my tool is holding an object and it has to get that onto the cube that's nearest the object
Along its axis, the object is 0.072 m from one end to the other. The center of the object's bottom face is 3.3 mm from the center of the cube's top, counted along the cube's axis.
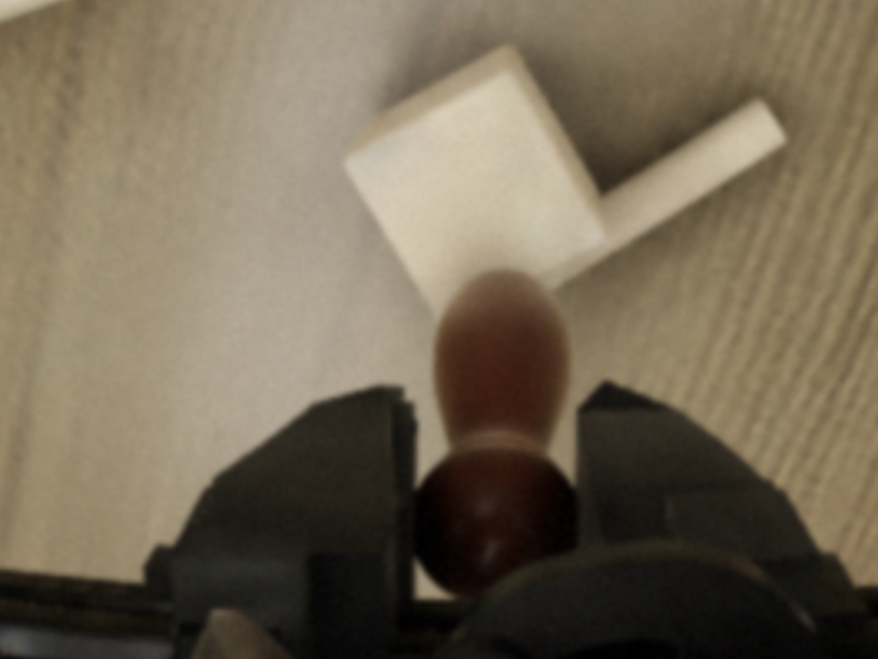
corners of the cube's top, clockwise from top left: (339, 164), (510, 69), (611, 241), (442, 331)
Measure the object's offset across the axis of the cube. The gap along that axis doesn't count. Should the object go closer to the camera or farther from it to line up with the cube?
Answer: Closer
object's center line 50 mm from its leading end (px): (497, 470)
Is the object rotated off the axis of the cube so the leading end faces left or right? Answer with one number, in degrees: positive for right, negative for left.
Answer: 0
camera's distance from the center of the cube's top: 20.1 cm
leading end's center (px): (503, 322)
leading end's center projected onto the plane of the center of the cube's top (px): (504, 314)
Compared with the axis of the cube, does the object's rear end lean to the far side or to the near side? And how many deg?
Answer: near side, 1°
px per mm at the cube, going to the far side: 6.5
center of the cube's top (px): (475, 203)
